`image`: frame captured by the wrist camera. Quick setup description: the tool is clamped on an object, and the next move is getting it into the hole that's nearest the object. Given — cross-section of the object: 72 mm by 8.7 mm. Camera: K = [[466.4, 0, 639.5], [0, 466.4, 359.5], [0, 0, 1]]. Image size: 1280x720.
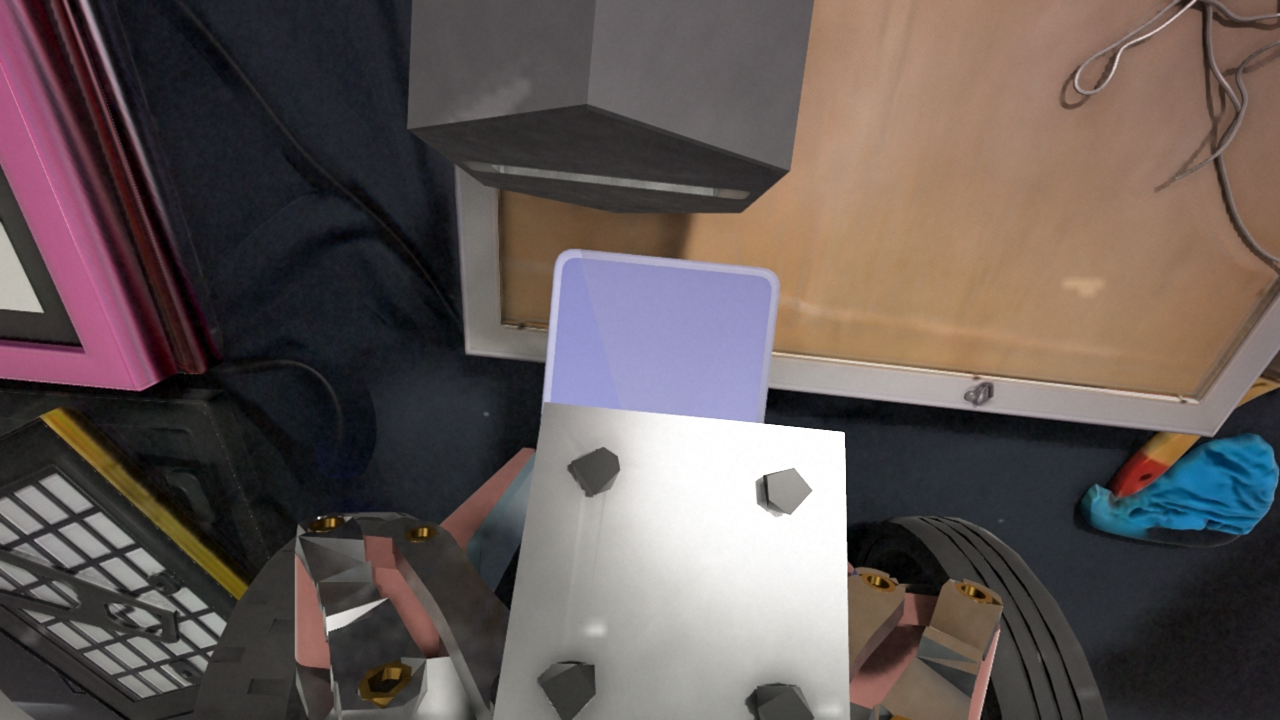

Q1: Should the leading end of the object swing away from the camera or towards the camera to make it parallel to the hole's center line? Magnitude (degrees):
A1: Towards, 3°

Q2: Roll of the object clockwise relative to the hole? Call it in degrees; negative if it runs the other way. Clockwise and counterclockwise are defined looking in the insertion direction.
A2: -1

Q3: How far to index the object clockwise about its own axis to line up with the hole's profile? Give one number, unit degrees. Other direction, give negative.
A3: 1

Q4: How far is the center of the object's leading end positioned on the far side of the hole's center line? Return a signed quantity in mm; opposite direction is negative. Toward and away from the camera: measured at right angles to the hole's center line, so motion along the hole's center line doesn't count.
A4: -3.2

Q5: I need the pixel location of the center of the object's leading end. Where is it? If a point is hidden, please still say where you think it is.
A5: [668, 259]

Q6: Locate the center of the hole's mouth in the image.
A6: [607, 180]

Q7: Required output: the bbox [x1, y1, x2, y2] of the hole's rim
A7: [489, 164, 722, 196]

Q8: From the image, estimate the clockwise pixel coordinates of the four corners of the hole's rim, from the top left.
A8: [489, 164], [722, 189], [717, 196], [499, 172]

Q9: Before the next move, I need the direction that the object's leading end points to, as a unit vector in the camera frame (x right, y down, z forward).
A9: [0.10, -0.99, -0.07]

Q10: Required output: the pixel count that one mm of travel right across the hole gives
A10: 3.1

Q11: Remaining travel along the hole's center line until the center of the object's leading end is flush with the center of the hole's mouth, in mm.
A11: 22.9 mm

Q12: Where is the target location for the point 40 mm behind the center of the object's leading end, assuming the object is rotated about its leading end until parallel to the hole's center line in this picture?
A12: [655, 381]

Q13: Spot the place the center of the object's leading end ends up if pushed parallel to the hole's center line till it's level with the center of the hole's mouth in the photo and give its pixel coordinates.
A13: [676, 186]
